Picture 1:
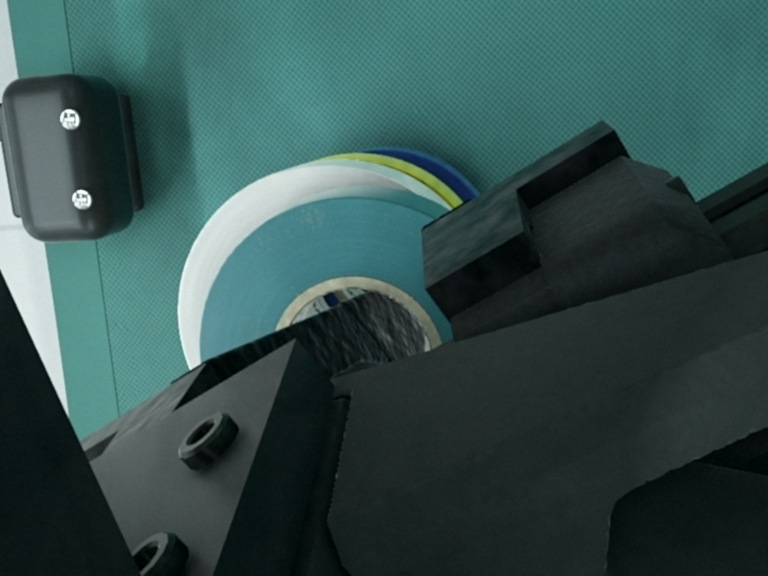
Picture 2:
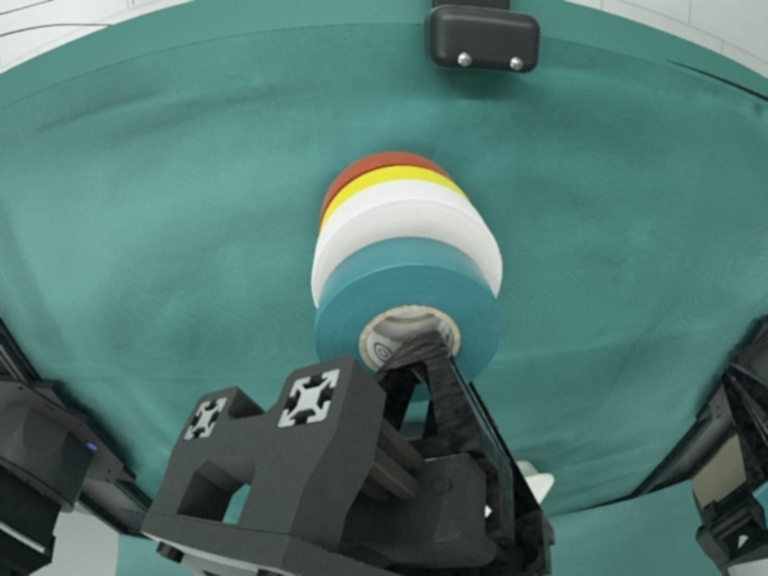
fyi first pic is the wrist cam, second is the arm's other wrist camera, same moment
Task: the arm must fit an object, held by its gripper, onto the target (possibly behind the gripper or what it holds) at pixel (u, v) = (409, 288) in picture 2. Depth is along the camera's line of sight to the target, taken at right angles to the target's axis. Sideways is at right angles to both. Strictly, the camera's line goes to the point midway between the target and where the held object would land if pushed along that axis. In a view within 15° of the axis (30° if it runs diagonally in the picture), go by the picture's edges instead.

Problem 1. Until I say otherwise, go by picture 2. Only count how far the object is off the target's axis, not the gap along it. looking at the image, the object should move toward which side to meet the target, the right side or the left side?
the right side
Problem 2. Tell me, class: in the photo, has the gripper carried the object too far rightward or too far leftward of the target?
It has carried it too far leftward.
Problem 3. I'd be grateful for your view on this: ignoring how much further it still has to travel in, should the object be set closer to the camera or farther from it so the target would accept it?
closer
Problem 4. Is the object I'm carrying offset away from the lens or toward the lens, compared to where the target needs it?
It's offset away from the lens.
